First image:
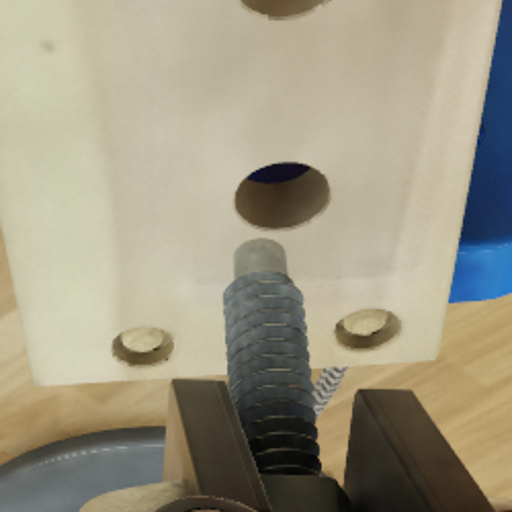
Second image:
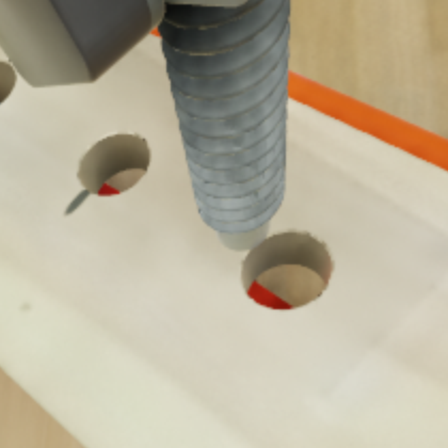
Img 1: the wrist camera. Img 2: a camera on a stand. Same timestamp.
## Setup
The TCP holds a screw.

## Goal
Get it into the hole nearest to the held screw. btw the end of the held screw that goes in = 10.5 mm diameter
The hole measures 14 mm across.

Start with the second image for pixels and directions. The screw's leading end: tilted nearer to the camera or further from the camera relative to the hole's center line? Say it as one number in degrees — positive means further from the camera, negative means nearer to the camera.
3.2

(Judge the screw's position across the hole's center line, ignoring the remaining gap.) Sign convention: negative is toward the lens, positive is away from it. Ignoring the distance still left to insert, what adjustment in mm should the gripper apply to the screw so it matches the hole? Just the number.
1.1

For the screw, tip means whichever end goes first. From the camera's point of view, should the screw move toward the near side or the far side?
Toward the far side.

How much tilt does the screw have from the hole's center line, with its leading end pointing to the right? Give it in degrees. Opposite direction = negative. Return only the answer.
-1.4

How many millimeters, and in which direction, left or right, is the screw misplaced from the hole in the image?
5.7 mm, left

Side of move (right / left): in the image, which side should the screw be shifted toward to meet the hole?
Right
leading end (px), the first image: [258, 253]
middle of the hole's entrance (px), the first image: [282, 197]
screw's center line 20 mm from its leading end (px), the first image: [268, 368]
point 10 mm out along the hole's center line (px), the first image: [289, 246]
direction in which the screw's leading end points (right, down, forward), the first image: [0.04, -0.83, 0.56]
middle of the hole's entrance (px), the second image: [285, 269]
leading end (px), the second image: [242, 229]
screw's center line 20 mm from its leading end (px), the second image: [233, 125]
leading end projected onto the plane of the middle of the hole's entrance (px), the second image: [249, 279]
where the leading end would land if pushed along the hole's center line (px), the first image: [250, 184]

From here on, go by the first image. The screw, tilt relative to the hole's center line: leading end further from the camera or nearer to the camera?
nearer

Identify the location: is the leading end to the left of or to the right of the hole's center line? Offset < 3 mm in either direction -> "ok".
left
